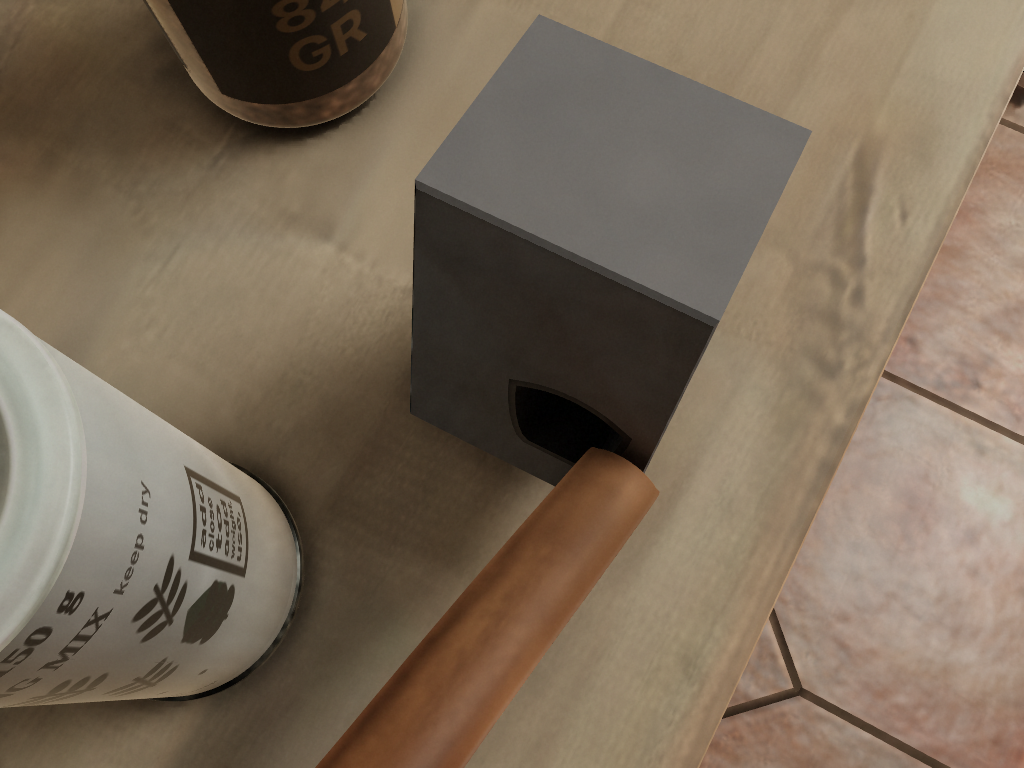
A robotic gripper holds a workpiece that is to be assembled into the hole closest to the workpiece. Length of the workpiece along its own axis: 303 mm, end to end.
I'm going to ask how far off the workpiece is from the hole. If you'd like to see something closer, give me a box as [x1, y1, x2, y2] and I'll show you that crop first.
[330, 178, 920, 768]
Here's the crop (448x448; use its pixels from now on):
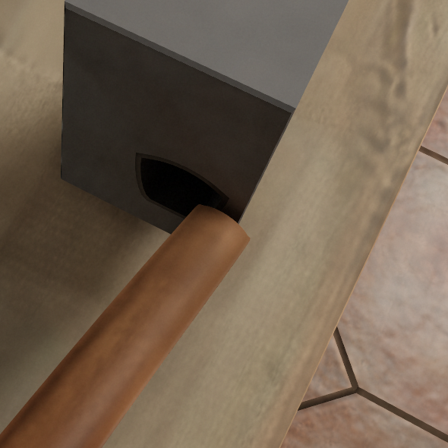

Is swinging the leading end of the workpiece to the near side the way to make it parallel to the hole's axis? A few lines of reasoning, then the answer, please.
If it were straight, the workpiece would be seen about 63° from end-on
It's seen about 55° from end-on
Its back end leans 63 - 55 = 8° to the near side, so its leading end points to the far side
Answer: Yes

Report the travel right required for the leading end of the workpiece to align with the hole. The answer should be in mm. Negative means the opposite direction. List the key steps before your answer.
Leading end at [220, 231], hole at [177, 190]
Gap along the axis ≈ 2.9 mm
Pushed straight in, it lands at [225, 220]
Its miss has a component of 56.4 px right
Scale that way ≈ 4.93 px/mm
Offset = 56.4 / 4.93 = 11.4 mm
Answer: -11.4

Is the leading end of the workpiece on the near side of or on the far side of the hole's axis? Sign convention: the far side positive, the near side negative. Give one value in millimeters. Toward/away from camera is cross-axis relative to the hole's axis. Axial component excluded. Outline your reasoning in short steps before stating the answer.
Leading end at [220, 231], hole at [177, 190]
Gap along the axis ≈ 2.9 mm
Pushed straight in, it lands at [225, 220]
Its miss has a component of 3.6 px to the far side
Scale that way ≈ 2.29 px/mm
Offset = 3.6 / 2.29 = 1.6 mm
Answer: 1.6

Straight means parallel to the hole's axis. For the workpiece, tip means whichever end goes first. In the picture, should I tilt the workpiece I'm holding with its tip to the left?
Yes

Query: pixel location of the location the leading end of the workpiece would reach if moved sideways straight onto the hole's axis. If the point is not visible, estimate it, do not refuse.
[171, 201]

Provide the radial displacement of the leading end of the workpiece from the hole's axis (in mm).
11.5 mm
